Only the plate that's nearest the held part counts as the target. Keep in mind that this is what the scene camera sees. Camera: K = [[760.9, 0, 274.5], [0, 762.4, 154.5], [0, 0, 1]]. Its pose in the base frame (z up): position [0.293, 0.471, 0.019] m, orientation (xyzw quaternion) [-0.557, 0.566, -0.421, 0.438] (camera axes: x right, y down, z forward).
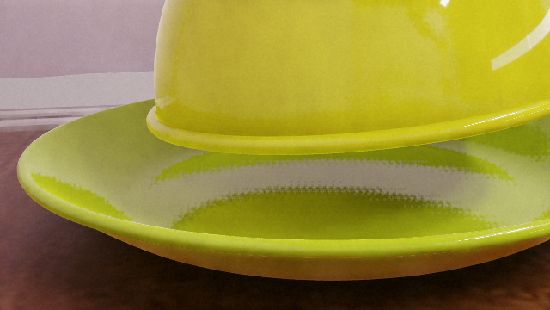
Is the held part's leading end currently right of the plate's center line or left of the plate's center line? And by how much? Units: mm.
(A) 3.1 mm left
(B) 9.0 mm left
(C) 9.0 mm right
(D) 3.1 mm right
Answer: C
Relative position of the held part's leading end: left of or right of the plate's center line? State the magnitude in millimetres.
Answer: 9.0 mm right
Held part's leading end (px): (363, 96)
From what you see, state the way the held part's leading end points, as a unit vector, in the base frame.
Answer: [-0.01, -0.09, -1.00]
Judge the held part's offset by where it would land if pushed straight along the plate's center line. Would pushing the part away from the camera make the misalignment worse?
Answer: Yes
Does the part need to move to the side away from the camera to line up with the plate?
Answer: No
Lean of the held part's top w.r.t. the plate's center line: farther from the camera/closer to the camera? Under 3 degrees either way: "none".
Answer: none
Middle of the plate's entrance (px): (329, 132)
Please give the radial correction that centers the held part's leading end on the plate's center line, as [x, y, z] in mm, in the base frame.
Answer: [-8.5, 9.7, 0.0]
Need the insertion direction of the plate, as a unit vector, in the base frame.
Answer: [0.00, 0.00, -1.00]
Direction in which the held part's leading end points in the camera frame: [0.12, 0.96, 0.25]
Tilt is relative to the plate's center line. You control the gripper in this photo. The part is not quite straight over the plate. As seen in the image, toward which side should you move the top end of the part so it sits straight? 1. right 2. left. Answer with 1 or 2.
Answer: 1
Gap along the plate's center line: 7.7 mm
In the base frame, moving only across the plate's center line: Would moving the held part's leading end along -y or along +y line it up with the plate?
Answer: +y
